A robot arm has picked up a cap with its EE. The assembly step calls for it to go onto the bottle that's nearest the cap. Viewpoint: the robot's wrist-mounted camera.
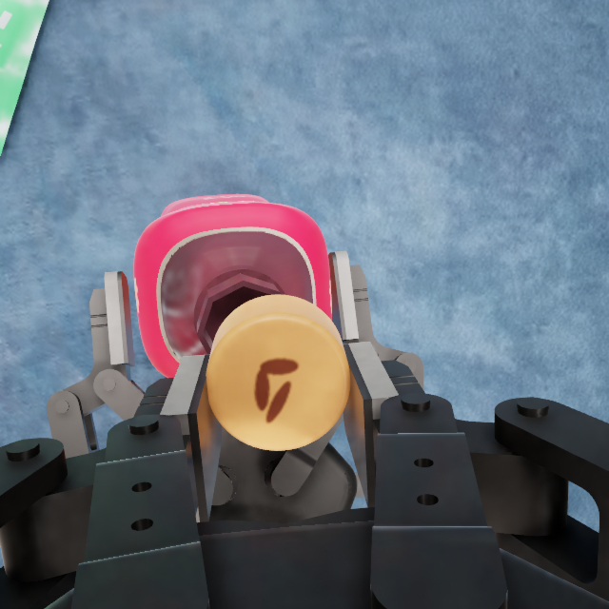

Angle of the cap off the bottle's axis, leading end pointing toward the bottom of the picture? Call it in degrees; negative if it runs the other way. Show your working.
Leading end at [277, 359]
10 mm back along its center line: [278, 372]
If it were straight, that would be at [283, 370]
The difference has a component of 2.3 px toward the bottom of the picture
At about 4.52 px/mm, that's 2.3 / 4.52 = 0.5 mm
Its back end leans asin(0.5 / 10) = 3° that way, so its leading end points toward the top of the picture
So: -3

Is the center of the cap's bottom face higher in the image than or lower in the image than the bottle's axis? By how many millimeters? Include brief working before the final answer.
Leading end at [277, 359], bottle at [246, 329]
Gap along the axis ≈ 18.8 mm
Pushed straight on, it lands at [269, 341]
Its miss has a component of 12.2 px toward the bottom of the picture
Scale that way ≈ 3.86 px/mm
Offset = 12.2 / 3.86 = 3.2 mm
So: 3.2 mm lower

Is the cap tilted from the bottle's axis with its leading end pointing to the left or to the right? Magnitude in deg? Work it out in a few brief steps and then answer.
Leading end at [277, 359]
10 mm back along its center line: [278, 372]
If it were straight, that would be at [283, 370]
The difference has a component of 4.9 px to the left
At about 4.64 px/mm, that's 4.9 / 4.64 = 1.1 mm
Its back end leans asin(1.1 / 10) = 6° that way, so its leading end points to the right
So: 6° right
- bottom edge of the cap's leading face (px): [278, 421]
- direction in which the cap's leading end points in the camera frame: [-0.04, -0.22, 0.98]
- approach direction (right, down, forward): [-0.15, -0.17, 0.97]
